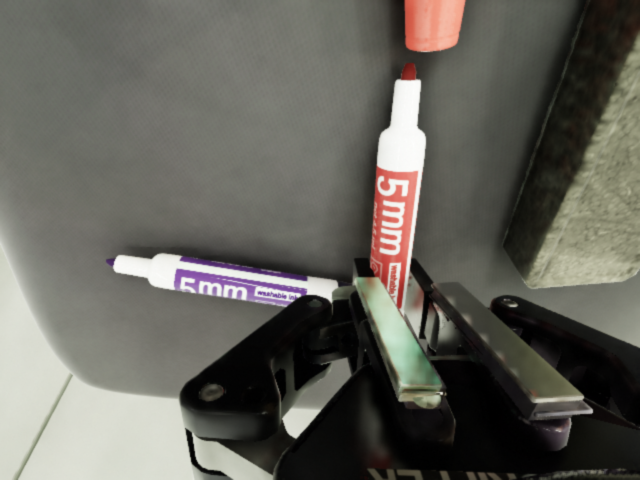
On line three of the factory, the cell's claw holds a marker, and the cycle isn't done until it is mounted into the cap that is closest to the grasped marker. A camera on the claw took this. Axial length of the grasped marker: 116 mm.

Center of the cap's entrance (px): (431, 44)
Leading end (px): (409, 63)
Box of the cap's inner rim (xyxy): [408, 38, 453, 50]
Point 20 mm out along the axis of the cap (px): (425, 107)
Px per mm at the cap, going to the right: 3.3
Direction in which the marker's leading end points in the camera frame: [-0.01, -0.88, -0.48]
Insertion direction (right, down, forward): [-0.12, -0.74, -0.66]
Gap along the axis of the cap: 6 mm
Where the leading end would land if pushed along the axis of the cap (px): (410, 42)

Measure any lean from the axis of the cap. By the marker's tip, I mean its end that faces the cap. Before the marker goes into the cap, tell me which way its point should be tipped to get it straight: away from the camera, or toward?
Toward

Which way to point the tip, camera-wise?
Toward the camera.

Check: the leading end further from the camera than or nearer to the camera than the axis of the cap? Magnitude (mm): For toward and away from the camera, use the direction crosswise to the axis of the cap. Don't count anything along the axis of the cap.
Further, 4 mm

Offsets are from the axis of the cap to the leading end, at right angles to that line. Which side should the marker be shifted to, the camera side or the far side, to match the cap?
The camera side, 4 mm.

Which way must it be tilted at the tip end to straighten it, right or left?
left

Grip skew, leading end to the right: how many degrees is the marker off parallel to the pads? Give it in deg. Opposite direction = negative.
-1
